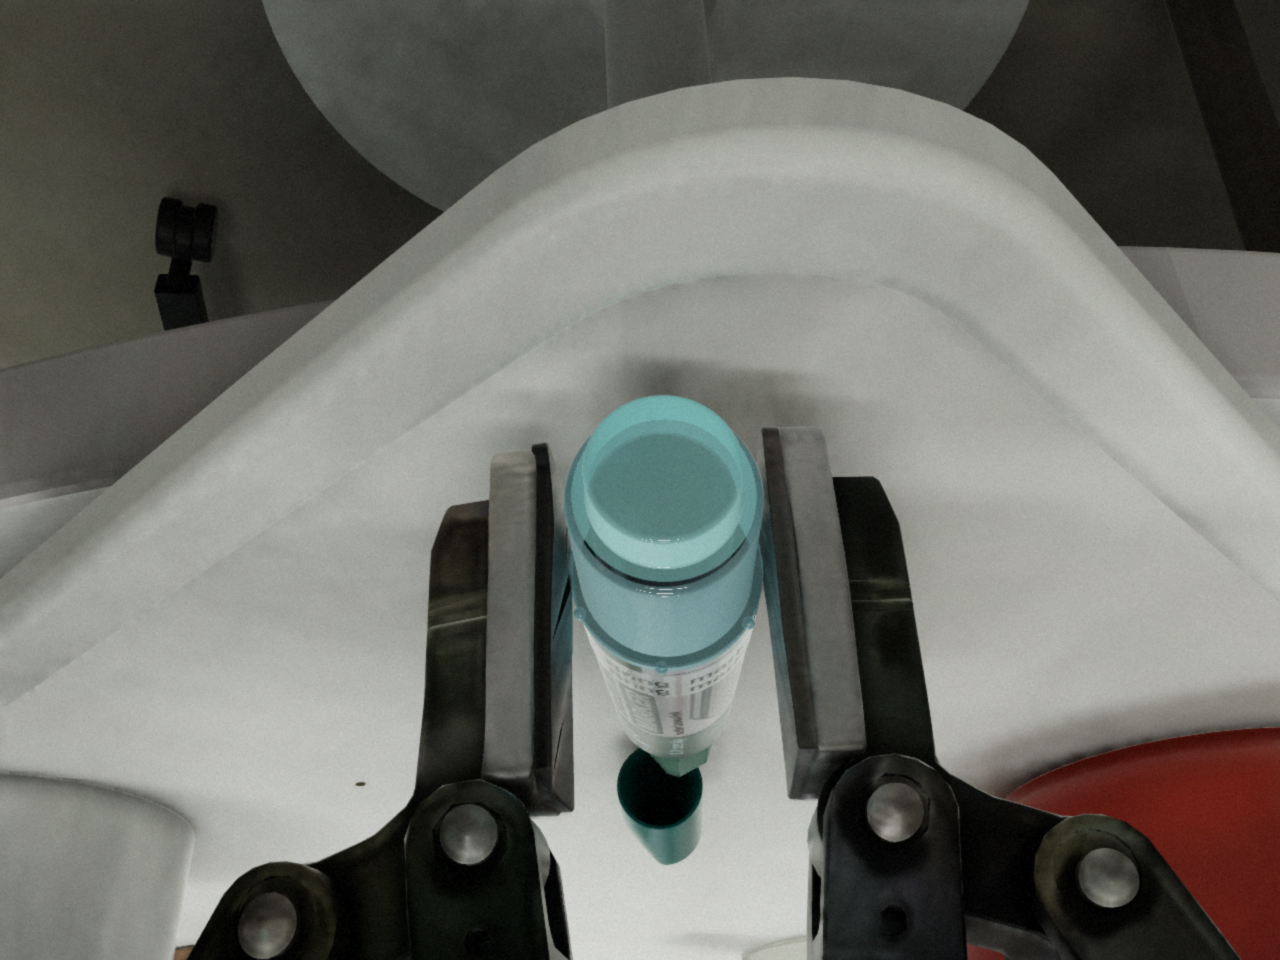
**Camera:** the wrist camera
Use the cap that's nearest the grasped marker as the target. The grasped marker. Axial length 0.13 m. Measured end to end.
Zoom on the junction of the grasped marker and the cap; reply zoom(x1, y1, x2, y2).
zoom(510, 540, 860, 890)
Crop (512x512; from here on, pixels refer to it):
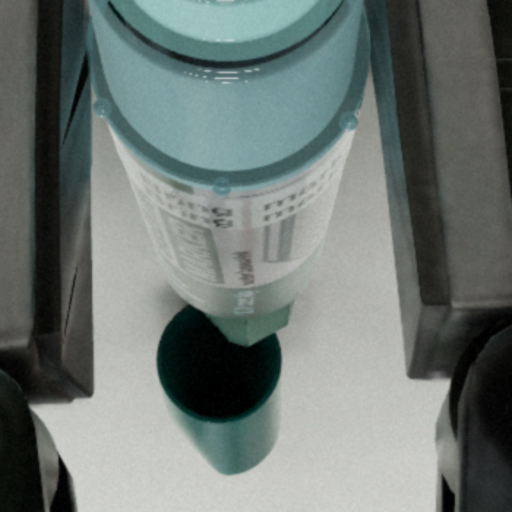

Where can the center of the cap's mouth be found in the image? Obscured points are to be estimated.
(219, 358)

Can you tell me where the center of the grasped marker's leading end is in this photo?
(241, 287)

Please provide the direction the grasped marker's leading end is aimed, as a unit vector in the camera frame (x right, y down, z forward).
[0.04, 0.39, 0.92]

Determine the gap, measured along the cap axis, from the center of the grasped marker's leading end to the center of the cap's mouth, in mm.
20.3

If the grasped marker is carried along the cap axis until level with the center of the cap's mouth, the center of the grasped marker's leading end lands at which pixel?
(243, 336)

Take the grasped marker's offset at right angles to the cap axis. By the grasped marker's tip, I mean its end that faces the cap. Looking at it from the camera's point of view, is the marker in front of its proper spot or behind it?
behind

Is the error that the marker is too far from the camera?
Yes

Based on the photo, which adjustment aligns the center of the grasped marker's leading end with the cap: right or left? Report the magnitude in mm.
3.6 mm left

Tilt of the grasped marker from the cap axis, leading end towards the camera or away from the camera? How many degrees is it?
9° away

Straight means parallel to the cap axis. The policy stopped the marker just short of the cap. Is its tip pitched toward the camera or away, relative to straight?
Its tip is pitched away from the camera.
